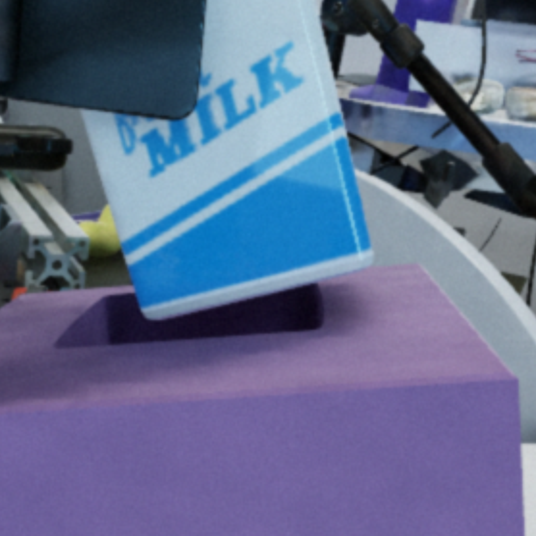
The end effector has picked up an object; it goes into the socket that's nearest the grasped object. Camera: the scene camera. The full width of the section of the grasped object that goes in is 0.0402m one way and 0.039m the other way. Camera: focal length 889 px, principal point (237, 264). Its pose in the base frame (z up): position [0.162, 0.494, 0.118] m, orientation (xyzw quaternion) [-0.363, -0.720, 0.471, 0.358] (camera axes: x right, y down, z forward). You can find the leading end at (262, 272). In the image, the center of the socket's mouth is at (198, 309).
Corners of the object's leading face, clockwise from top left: (175, 273), (360, 227), (376, 270), (143, 326)
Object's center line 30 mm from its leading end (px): (219, 108)
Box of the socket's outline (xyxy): [44, 277, 327, 349]
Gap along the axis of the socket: 6.1 mm
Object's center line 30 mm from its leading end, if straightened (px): (248, 103)
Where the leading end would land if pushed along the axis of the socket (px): (265, 305)
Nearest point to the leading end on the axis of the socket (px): (195, 276)
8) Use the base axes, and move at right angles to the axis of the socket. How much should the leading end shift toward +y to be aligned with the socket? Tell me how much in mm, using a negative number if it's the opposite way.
-10.9
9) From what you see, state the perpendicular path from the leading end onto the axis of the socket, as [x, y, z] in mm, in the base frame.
[4.7, -10.9, -3.4]
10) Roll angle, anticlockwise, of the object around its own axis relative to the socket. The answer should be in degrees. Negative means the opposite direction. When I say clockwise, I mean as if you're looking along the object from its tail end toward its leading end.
-1
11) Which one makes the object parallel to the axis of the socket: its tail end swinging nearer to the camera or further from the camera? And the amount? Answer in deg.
Further, 2°
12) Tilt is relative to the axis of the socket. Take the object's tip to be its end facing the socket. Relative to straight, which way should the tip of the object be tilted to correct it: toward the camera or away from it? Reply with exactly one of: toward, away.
toward
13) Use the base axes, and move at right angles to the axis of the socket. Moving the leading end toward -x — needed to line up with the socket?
No
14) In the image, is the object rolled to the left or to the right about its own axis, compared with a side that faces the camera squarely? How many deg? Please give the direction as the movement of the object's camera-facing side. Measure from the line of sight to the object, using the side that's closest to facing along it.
Left, 5°
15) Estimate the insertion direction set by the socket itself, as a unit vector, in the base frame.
[0.00, 0.30, -0.95]
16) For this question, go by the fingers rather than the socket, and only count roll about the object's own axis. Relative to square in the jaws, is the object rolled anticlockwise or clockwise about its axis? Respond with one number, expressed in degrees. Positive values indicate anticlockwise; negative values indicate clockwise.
-5
